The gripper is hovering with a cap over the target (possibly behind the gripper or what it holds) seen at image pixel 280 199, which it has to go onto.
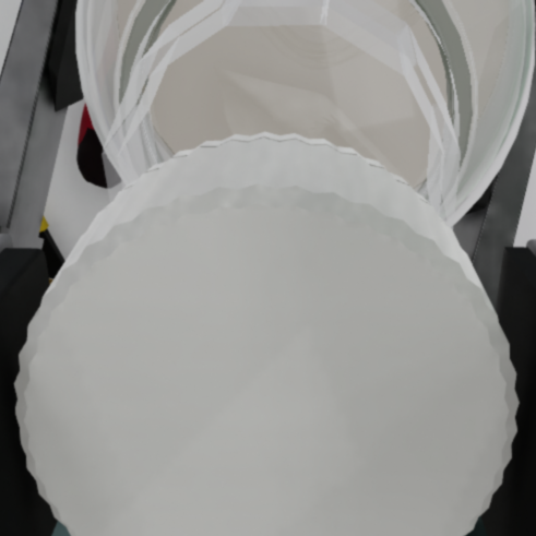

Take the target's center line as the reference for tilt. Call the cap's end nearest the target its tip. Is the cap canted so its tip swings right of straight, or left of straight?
Left

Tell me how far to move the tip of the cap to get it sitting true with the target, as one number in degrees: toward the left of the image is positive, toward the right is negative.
-2°

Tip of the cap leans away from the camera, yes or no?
Yes

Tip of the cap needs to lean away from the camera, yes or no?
No

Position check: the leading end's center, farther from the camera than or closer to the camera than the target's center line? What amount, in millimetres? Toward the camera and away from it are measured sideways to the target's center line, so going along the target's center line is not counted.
farther, 11.5 mm
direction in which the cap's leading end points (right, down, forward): [-0.02, -0.51, 0.86]
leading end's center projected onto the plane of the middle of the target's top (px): (278, 307)
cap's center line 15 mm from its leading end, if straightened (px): (258, 438)
